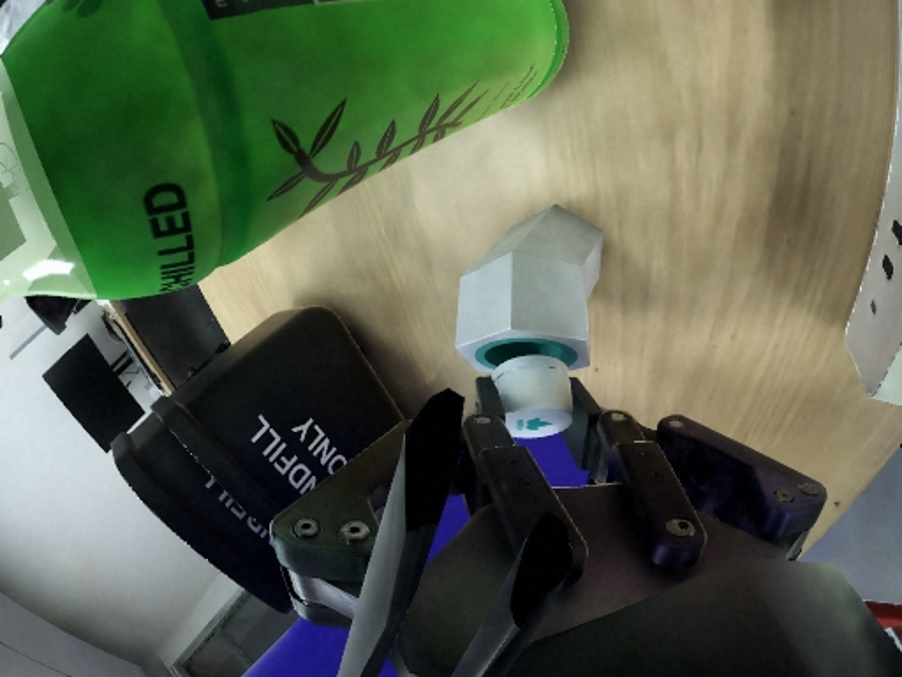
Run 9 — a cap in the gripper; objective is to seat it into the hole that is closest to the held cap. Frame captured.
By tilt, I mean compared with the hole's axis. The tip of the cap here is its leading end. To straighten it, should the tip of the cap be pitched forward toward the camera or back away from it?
The tip should be pitched forward toward the camera.
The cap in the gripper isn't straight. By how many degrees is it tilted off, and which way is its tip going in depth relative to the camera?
10.6°, tip away from the camera
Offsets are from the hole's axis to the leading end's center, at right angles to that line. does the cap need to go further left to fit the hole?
yes
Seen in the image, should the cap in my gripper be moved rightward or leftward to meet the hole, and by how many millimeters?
Leftward, 1.7 mm
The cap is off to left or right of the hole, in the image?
Right
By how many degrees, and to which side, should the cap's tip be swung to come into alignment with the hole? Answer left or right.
5.3 degrees, right
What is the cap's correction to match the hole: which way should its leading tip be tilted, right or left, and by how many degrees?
Right, 5.3 degrees
